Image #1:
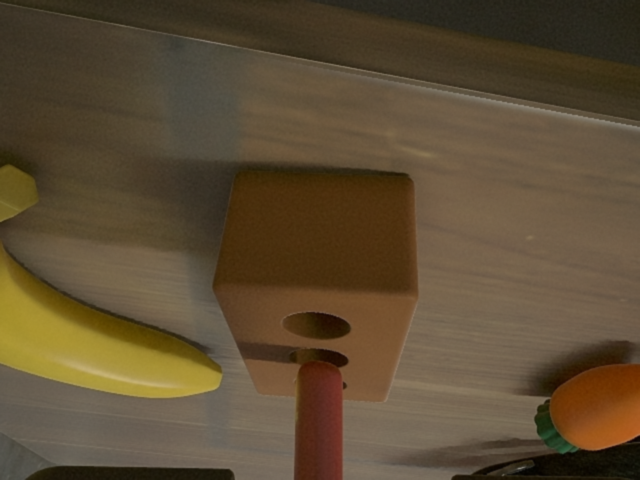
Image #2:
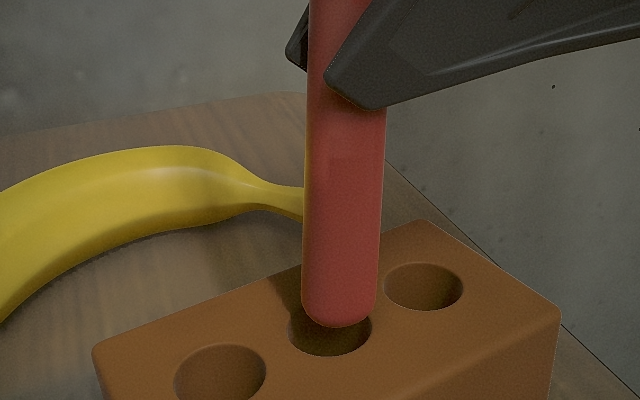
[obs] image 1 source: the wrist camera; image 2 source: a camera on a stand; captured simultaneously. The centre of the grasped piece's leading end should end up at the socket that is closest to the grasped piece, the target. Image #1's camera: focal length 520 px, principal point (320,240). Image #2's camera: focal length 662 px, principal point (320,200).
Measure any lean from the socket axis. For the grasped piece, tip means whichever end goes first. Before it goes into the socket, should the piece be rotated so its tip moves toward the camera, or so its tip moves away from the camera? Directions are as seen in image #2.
It should be rotated so its tip moves away from the camera.

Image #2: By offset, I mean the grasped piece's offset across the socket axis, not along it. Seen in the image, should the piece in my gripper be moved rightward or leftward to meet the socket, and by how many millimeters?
Leftward, 2.1 mm

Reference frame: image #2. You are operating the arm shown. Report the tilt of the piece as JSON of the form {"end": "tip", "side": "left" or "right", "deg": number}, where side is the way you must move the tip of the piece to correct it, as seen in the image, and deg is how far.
{"end": "tip", "side": "right", "deg": 2}

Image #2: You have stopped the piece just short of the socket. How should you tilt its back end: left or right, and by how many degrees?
Left, 2°

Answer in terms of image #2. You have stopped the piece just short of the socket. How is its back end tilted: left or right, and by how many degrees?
Right, 2°
